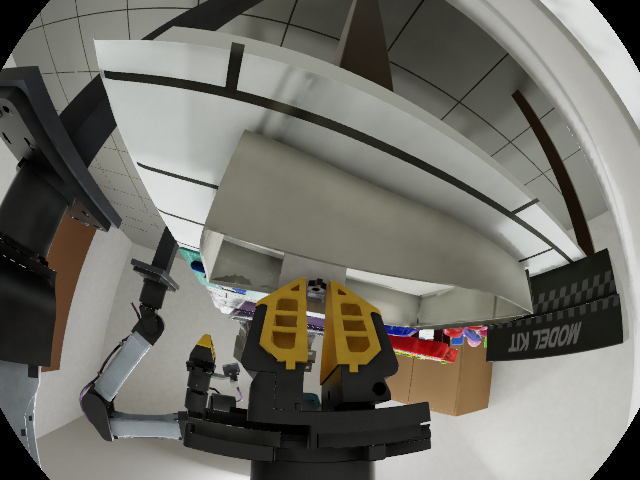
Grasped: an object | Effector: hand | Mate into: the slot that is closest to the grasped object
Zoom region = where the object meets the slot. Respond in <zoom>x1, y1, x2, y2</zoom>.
<zoom>270, 250, 370, 350</zoom>
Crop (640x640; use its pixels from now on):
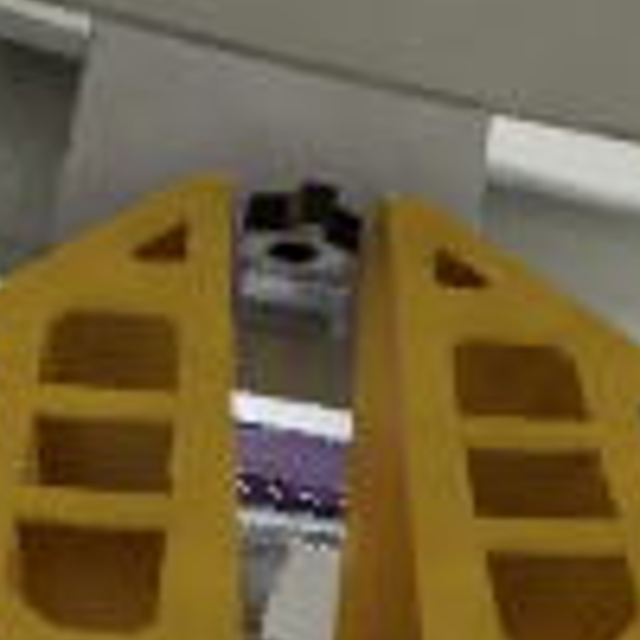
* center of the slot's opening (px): (296, 304)

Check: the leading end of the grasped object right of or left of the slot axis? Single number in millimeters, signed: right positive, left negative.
-3.4

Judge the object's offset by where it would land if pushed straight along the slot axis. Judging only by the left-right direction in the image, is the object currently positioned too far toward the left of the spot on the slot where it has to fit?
Yes
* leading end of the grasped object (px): (277, 258)
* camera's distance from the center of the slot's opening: 17.5 cm

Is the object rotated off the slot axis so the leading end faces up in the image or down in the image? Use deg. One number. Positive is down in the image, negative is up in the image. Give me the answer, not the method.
1
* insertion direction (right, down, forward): [-0.17, 0.39, 0.90]

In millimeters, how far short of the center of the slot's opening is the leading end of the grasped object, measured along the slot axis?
Hard to tell when looking along the axis: roughly 3 to 22 mm. A look from the side would help.
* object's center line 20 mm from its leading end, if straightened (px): (309, 215)
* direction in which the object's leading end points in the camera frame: [-0.18, 0.40, 0.90]
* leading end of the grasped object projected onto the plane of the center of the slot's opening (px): (265, 274)
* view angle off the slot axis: 13°
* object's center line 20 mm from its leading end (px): (311, 213)

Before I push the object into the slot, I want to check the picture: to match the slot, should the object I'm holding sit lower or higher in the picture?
lower

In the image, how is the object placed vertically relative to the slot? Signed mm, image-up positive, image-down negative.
+3.2 mm

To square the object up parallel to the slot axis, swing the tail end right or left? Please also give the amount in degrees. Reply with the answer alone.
0°
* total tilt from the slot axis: 1°
